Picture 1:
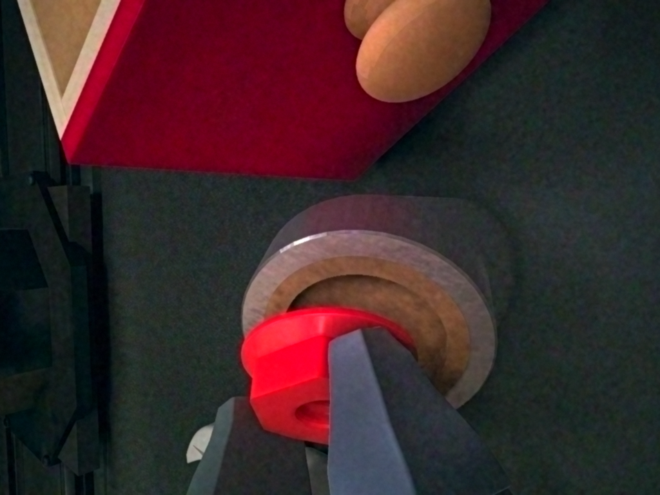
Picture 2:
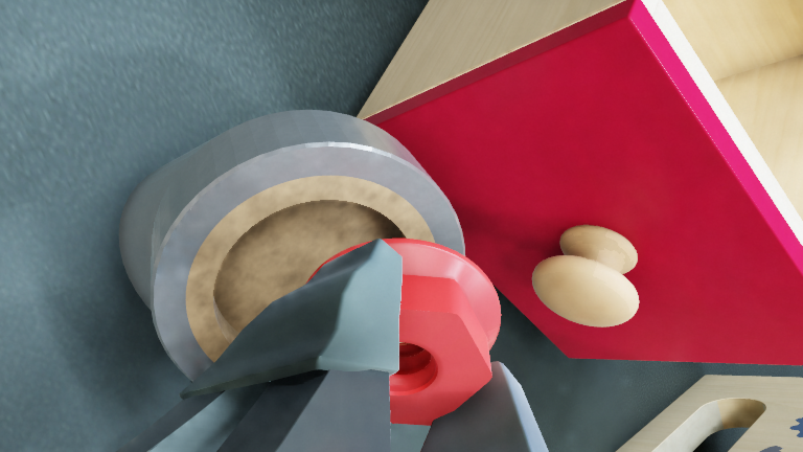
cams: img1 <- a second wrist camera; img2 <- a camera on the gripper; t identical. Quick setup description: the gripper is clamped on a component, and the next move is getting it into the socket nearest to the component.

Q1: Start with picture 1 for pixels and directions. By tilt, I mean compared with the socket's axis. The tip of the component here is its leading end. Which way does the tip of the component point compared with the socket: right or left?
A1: Left

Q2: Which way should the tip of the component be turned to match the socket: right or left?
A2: Right

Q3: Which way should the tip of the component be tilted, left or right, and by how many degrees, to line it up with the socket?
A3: Right, 12 degrees

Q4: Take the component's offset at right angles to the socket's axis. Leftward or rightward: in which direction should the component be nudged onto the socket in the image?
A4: Rightward

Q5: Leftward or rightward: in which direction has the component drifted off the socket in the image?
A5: Leftward

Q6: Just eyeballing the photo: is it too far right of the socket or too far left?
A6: It's too far left.

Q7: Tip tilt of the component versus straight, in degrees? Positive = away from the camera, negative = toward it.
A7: -15°

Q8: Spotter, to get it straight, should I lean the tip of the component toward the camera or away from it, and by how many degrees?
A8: Away from the camera, 15°

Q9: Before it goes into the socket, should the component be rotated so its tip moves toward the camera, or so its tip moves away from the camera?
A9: It should be rotated so its tip moves away from the camera.

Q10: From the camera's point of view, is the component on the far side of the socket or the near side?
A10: The near side

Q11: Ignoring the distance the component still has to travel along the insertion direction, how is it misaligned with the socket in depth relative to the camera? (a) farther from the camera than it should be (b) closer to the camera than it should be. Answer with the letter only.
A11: b

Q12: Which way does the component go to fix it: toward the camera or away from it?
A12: Away from the camera, 9.8 mm.
